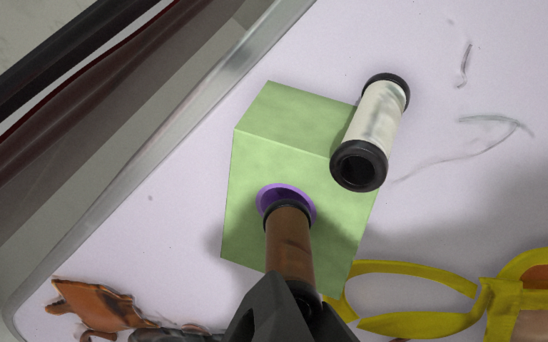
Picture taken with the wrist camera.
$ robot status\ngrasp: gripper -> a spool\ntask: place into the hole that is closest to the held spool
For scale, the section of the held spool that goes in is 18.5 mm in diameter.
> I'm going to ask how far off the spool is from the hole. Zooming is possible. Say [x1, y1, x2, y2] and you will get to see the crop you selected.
[140, 132, 350, 342]
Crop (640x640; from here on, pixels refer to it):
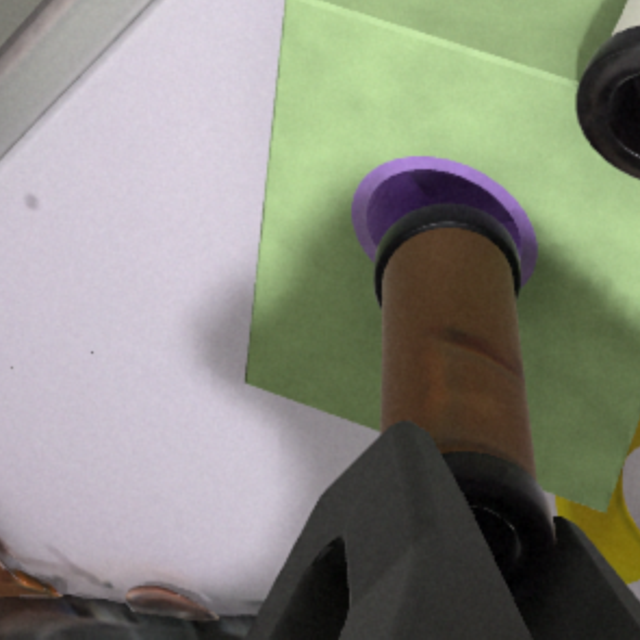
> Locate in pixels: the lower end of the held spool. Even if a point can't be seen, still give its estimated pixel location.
[446, 265]
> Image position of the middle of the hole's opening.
[443, 233]
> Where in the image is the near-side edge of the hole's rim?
[467, 179]
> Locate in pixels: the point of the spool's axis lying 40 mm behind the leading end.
[459, 455]
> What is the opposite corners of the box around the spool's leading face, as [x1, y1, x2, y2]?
[373, 201, 518, 326]
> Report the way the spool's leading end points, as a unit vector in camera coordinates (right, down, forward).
[-0.01, -0.42, 0.91]
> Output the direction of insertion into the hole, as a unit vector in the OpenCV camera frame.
[0.32, -0.59, 0.74]
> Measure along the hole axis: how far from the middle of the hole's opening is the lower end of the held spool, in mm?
5.3 mm
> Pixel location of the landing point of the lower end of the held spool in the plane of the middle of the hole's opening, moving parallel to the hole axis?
[458, 238]
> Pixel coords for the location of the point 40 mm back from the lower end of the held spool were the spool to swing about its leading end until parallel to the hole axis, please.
[336, 504]
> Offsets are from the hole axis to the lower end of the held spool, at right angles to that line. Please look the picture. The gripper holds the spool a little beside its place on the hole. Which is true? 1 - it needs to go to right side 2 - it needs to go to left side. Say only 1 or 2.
2
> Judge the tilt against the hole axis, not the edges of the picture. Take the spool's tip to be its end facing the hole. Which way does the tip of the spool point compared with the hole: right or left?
Left
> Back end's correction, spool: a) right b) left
b
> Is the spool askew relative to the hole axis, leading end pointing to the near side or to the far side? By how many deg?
Far side, 19°
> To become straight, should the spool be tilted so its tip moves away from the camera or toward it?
It should be tilted so its tip moves toward the camera.
